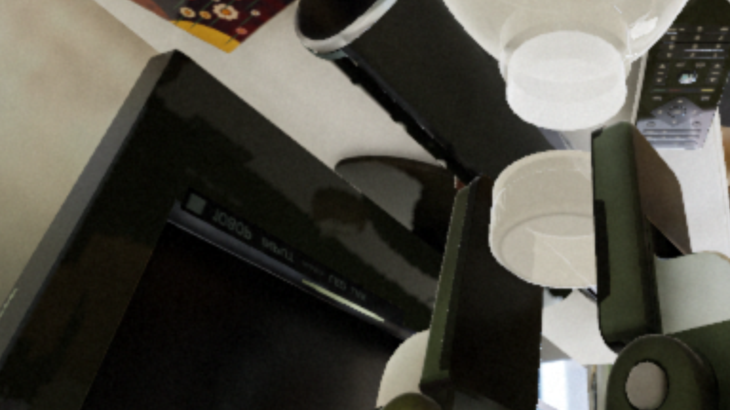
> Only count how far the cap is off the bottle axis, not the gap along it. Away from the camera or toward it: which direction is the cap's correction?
Toward the camera.
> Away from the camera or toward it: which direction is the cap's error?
Away from the camera.
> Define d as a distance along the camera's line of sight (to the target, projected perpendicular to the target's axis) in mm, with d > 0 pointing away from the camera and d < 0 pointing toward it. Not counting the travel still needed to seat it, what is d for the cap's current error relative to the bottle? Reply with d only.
14
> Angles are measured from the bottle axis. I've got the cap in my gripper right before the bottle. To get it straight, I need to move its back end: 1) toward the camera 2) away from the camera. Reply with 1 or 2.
2
